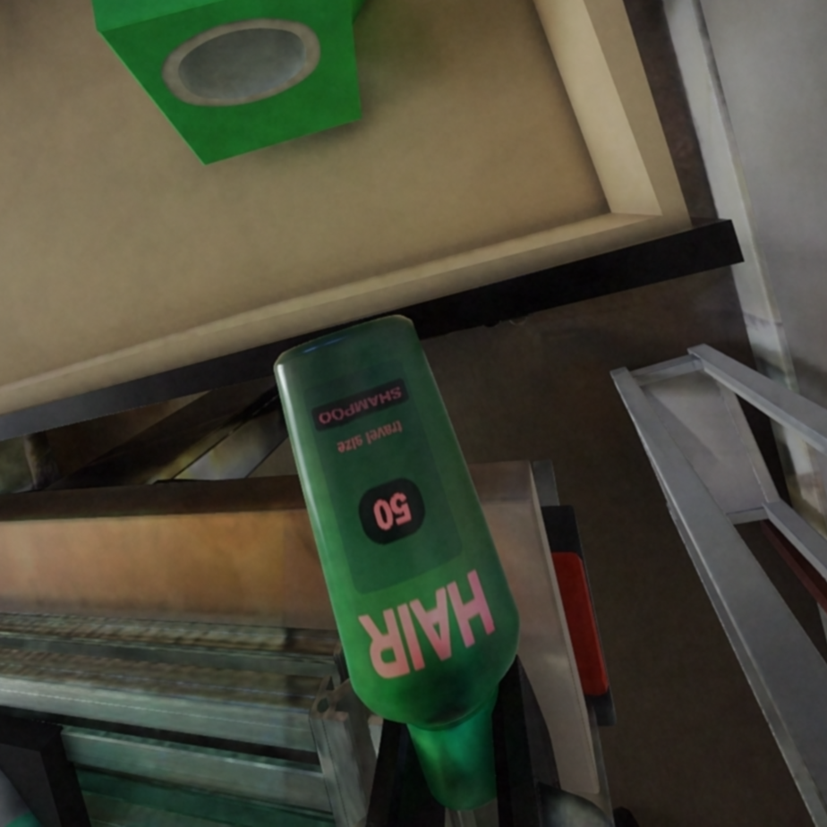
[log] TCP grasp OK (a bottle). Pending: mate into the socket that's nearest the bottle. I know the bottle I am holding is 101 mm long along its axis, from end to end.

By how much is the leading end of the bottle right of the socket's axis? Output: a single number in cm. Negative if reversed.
0.4
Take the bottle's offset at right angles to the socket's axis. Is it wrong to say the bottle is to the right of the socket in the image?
No
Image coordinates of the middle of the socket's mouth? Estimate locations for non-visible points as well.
(244, 66)
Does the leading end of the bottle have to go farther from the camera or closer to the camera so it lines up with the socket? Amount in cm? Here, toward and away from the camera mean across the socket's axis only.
farther, 0.1 cm
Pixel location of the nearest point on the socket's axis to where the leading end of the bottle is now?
(326, 339)
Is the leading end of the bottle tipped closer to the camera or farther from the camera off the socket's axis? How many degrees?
closer, 4 deg
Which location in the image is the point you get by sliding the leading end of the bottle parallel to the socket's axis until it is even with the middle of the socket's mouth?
(256, 62)
